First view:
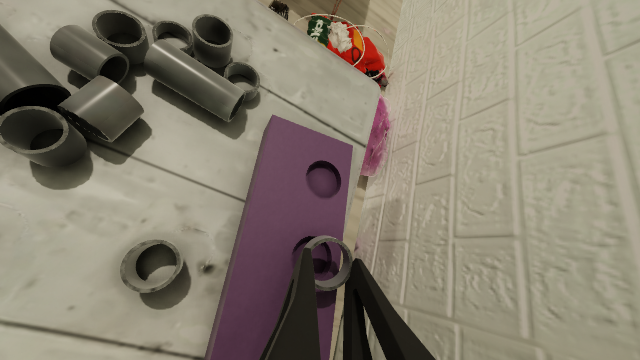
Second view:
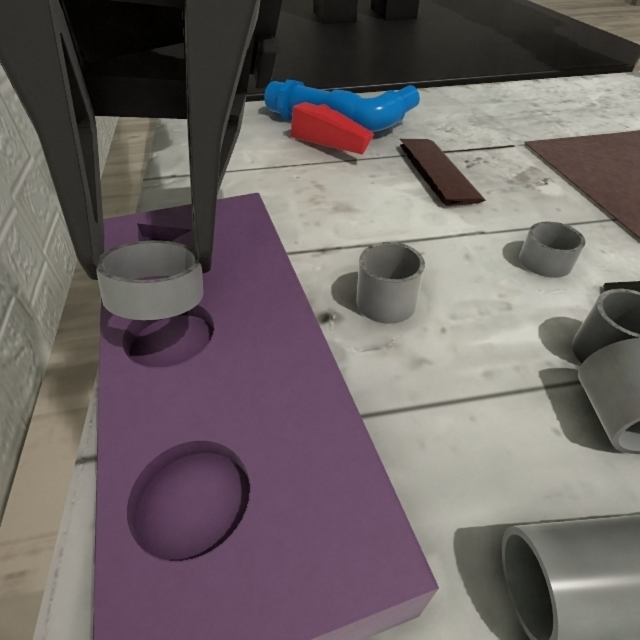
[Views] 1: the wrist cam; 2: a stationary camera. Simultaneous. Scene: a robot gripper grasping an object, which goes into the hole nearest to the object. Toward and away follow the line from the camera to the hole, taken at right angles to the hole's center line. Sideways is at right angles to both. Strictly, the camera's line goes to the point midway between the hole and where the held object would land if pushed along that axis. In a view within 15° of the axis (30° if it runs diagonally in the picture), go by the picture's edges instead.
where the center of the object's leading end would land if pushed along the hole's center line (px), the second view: (168, 332)
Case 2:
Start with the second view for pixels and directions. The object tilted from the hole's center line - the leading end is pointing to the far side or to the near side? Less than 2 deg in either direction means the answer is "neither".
near side
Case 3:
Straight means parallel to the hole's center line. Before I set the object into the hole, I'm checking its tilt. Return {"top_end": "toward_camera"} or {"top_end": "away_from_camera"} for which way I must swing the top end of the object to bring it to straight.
{"top_end": "toward_camera"}
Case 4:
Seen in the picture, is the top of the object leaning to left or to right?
right
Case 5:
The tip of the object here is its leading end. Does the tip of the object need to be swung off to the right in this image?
Yes.
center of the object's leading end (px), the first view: (323, 259)
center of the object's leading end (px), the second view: (154, 294)
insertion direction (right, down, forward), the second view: [0.01, 0.70, 0.72]
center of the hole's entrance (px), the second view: (168, 332)
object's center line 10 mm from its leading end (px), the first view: (328, 263)
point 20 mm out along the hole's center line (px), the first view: (326, 259)
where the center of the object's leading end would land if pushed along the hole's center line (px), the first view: (312, 258)
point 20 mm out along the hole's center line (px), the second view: (150, 284)
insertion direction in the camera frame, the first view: [-0.43, 0.25, 0.87]
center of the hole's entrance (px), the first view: (312, 258)
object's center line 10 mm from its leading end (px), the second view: (150, 263)
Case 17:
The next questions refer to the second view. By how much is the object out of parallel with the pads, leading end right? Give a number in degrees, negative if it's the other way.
-0.4
